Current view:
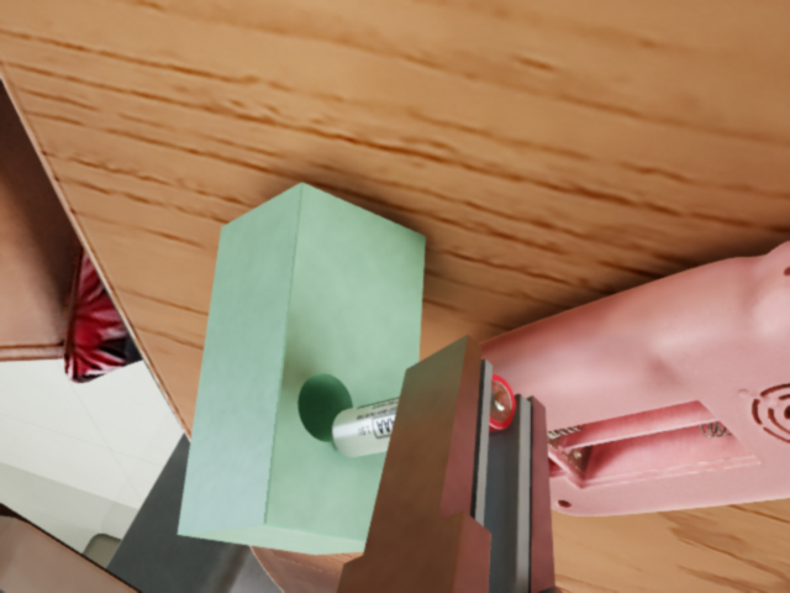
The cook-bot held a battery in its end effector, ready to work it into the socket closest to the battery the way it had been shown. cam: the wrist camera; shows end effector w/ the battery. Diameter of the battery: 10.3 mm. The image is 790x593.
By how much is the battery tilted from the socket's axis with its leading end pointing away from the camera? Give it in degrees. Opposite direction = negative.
0
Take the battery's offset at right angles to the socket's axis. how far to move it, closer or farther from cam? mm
closer, 4 mm
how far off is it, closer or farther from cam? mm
farther, 4 mm
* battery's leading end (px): (349, 433)
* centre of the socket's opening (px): (326, 407)
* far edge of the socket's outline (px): (352, 401)
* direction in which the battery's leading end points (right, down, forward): [-0.66, 0.24, 0.71]
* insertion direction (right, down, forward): [-0.66, 0.24, 0.72]
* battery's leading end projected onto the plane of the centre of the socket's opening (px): (346, 434)
